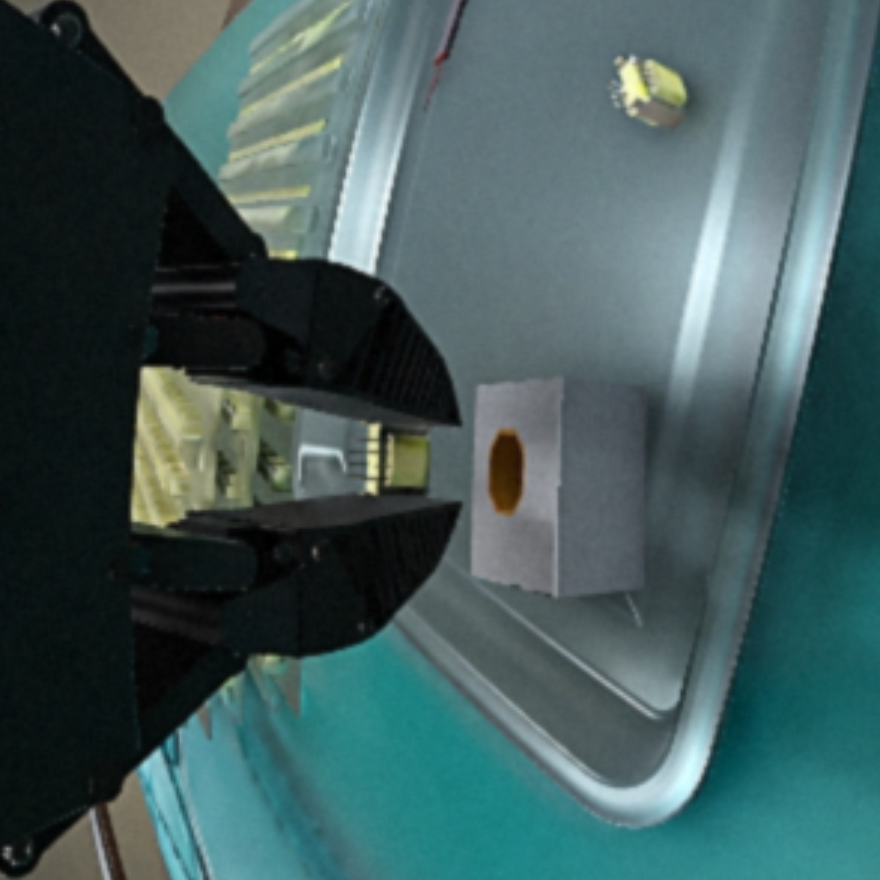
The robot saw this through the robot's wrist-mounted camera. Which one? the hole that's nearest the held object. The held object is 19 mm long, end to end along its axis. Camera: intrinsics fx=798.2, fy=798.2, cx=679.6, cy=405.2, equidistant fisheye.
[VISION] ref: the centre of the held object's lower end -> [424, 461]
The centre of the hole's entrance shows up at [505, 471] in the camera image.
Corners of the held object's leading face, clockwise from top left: [419, 426], [432, 426], [429, 497], [416, 496]
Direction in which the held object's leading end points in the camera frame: [0.68, 0.08, 0.72]
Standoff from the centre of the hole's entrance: 0.020 m
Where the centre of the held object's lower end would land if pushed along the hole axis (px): [491, 464]
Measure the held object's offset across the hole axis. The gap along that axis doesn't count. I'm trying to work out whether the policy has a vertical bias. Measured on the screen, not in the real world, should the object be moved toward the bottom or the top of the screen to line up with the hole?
Bottom
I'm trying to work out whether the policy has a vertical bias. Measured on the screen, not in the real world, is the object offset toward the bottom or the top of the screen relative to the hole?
Top
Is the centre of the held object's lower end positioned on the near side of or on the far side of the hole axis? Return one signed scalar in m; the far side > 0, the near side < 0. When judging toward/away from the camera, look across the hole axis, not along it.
0.007
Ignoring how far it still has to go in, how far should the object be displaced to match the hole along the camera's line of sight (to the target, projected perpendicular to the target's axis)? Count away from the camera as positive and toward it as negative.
-7 mm
